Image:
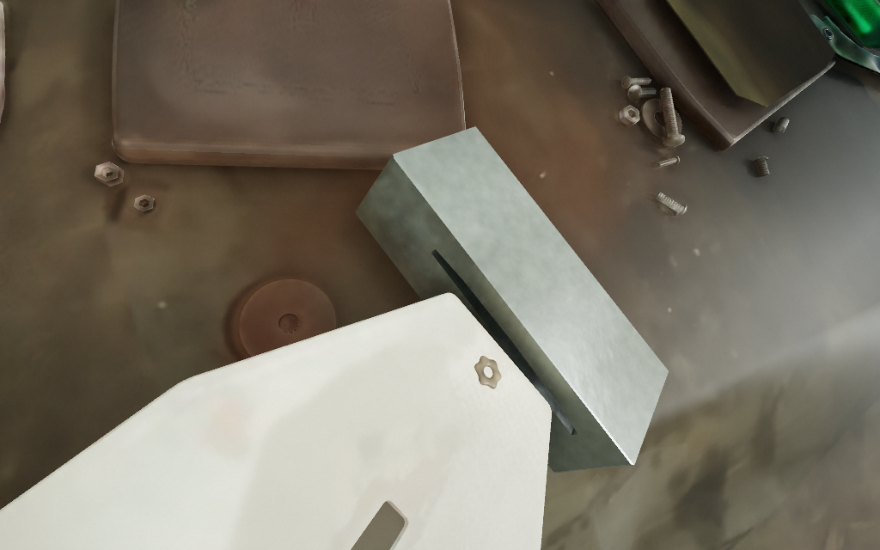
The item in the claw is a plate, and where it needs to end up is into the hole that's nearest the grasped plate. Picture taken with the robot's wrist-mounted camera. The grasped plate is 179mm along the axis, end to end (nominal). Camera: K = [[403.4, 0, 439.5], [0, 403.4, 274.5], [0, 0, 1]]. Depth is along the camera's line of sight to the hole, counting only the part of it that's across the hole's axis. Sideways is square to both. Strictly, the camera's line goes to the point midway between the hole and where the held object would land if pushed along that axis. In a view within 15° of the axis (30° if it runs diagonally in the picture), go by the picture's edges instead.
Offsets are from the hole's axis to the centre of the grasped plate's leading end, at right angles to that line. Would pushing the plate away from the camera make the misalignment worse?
No
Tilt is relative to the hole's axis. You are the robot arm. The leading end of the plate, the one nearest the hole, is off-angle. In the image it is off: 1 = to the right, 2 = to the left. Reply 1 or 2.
2
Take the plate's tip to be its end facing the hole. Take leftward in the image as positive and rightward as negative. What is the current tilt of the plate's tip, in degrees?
6.9°
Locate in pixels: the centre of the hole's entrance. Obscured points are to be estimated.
(505, 340)
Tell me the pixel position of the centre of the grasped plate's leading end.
(499, 346)
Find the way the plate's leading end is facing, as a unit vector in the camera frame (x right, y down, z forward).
[0.50, -0.49, 0.71]
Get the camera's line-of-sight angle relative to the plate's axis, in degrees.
46.9°
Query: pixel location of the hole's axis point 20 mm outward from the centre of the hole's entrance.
(462, 387)
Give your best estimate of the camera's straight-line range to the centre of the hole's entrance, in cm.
11.0 cm
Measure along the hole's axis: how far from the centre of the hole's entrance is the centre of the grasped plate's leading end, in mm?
5 mm
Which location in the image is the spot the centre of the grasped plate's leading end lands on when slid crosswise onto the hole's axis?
(495, 351)
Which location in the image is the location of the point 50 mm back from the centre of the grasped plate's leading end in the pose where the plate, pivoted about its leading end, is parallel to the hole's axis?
(353, 507)
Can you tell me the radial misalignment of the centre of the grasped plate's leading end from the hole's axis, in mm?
2 mm
